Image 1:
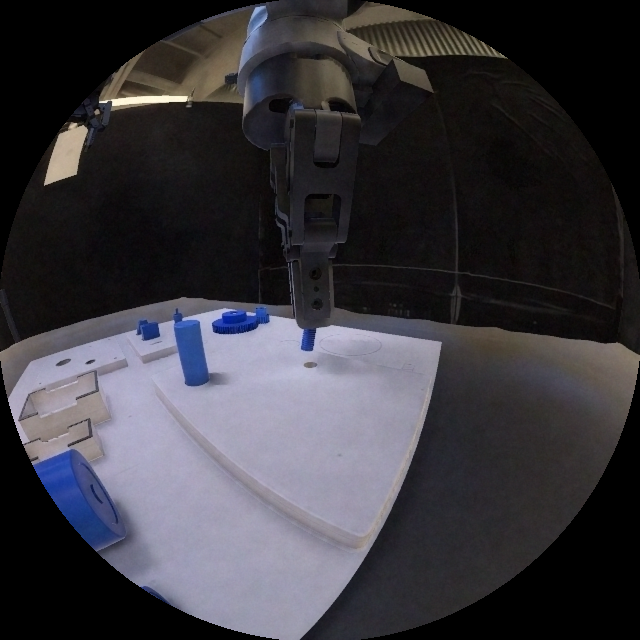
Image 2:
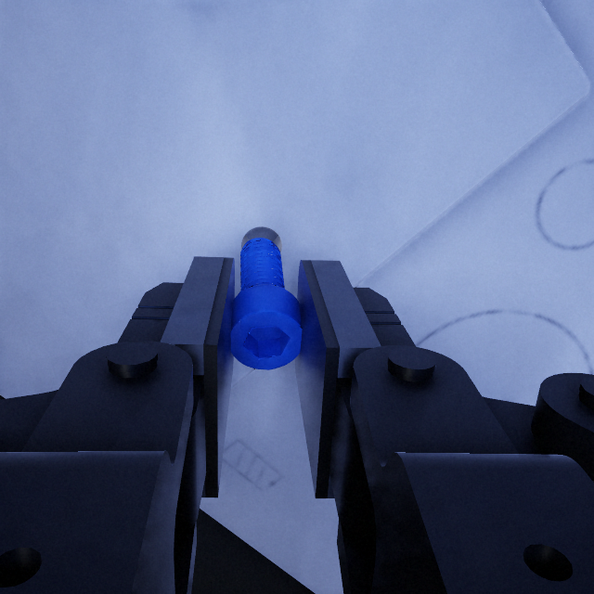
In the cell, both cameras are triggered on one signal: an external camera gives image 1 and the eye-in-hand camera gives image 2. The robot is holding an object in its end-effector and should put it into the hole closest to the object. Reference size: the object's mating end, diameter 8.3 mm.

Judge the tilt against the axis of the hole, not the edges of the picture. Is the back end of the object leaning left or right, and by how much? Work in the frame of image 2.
Right, 3°
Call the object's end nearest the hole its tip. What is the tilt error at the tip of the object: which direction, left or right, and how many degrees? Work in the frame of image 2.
Left, 3°
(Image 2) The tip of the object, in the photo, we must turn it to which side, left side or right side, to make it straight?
right
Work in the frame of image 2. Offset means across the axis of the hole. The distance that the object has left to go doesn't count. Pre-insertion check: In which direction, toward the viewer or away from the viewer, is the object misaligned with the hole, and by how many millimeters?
Toward the viewer, 2.1 mm
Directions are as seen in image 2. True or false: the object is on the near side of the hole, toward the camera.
True
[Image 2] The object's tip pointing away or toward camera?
toward
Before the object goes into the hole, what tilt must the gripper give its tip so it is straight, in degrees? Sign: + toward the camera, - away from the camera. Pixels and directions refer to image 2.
-11°
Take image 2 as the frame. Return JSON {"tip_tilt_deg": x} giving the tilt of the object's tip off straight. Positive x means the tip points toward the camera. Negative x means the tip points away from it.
{"tip_tilt_deg": 11}
